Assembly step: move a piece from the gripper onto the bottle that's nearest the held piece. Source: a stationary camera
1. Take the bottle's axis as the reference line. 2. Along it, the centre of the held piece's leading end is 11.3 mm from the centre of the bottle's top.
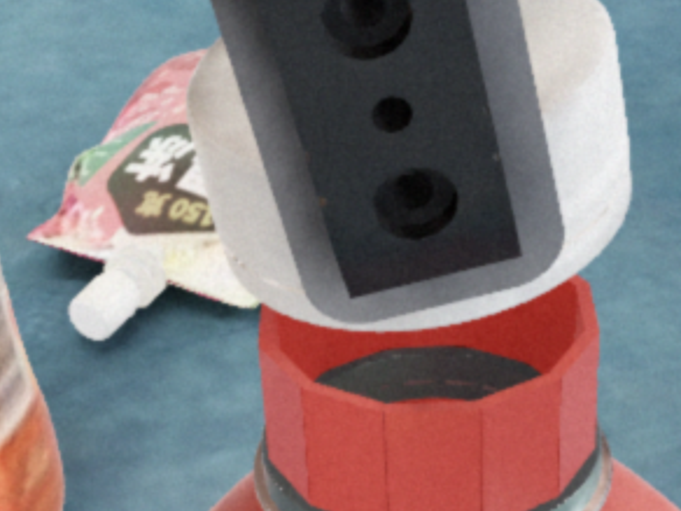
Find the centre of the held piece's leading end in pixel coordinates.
(423, 208)
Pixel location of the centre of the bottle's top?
(425, 314)
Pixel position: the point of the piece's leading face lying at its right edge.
(630, 179)
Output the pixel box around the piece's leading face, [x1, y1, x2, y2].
[224, 102, 630, 334]
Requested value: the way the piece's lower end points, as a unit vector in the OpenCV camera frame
[0.20, 0.78, 0.60]
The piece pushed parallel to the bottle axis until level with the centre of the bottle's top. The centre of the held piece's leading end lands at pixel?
(426, 305)
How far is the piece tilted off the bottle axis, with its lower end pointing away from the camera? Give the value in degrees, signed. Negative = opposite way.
4
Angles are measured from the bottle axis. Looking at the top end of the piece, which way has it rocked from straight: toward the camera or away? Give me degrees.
Toward the camera, 4°
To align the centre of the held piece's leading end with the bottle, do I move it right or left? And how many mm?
0 mm
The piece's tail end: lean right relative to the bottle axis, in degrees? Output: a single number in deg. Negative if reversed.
-7
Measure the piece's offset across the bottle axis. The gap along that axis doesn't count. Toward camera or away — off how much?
2 mm away from the camera.
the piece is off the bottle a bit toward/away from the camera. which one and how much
away, 2 mm
